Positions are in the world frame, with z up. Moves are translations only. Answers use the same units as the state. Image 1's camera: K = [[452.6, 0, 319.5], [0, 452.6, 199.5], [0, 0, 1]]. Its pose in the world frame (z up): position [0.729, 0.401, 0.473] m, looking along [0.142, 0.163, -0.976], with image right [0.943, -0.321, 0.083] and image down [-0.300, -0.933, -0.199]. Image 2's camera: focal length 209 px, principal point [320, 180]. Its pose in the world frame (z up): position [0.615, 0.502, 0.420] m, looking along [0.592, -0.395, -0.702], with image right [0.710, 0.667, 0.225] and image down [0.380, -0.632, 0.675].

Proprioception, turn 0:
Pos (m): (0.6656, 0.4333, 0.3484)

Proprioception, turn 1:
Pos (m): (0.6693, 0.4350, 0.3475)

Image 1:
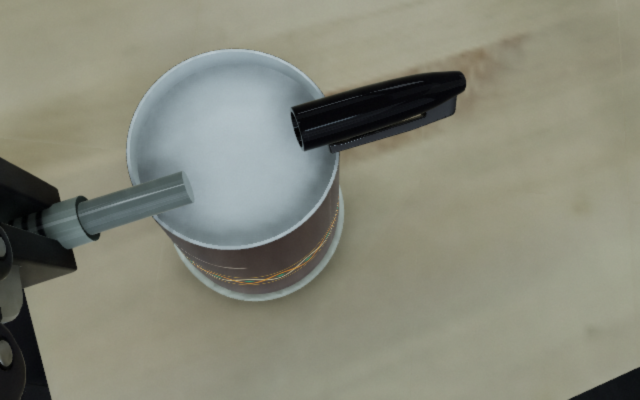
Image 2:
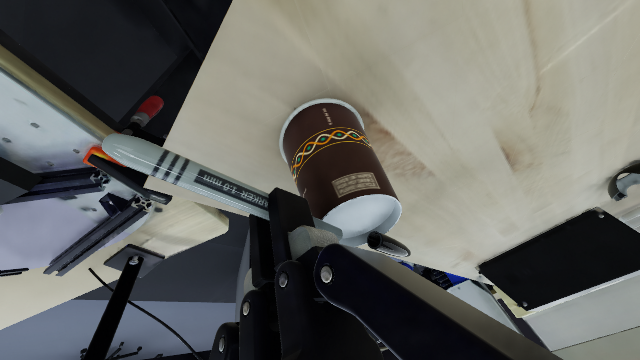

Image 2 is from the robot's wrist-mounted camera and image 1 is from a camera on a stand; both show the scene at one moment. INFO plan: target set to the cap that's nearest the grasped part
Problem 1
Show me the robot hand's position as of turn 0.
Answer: (0.6656, 0.4333, 0.3484)
